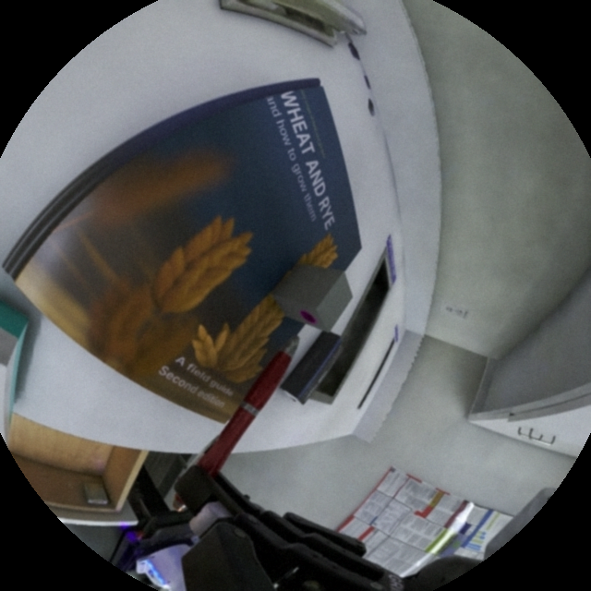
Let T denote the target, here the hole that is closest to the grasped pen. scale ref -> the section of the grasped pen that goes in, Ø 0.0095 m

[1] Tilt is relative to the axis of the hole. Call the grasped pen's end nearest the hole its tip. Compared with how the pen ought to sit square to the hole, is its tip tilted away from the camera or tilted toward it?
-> Away from the camera
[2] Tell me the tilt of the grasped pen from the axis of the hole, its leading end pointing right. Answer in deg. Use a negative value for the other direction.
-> -4
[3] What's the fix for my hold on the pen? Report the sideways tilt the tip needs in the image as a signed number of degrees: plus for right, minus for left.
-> 4°
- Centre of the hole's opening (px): (308, 317)
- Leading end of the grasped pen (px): (297, 336)
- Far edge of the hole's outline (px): (306, 319)
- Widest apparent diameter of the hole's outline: 17 px
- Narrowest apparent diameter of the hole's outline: 6 px
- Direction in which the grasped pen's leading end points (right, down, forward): [0.50, -0.68, 0.54]
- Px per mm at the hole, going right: 1.5
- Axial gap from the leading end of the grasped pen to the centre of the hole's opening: 15.4 mm
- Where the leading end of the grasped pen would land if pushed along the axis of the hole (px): (310, 319)
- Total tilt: 10°
